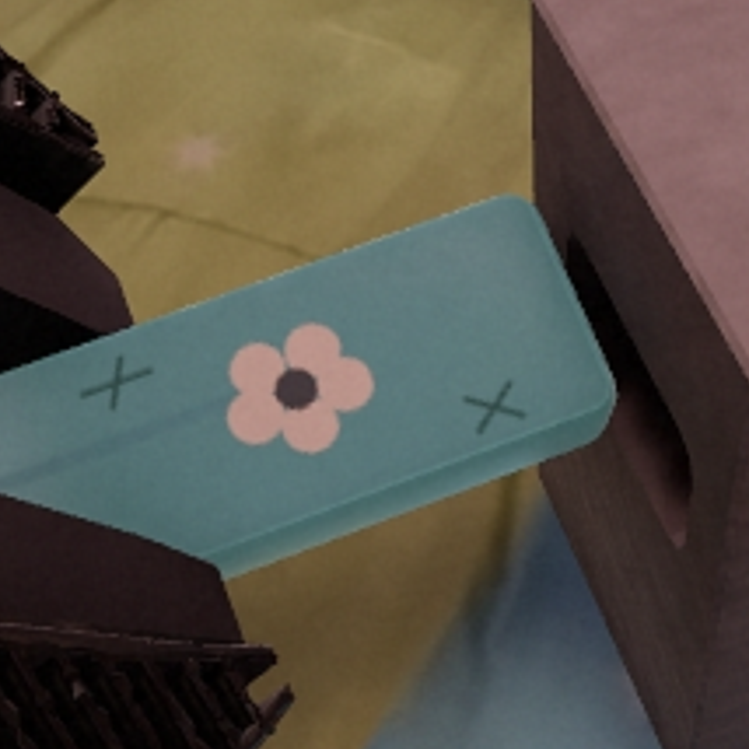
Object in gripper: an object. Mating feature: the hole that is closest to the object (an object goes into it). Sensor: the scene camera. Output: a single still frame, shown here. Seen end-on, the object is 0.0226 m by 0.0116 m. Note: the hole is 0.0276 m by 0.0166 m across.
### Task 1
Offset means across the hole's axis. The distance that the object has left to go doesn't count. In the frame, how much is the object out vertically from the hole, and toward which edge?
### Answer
8.1 mm, toward the top edge
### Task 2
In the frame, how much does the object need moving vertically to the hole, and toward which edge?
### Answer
8.1 mm, toward the bottom edge
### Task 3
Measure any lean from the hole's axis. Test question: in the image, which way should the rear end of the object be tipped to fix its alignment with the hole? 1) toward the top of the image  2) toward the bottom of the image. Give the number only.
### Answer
1
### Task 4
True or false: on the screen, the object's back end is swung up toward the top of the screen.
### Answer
False
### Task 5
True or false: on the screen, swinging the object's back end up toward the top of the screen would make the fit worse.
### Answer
False
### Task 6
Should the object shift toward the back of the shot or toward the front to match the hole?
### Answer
Toward the front
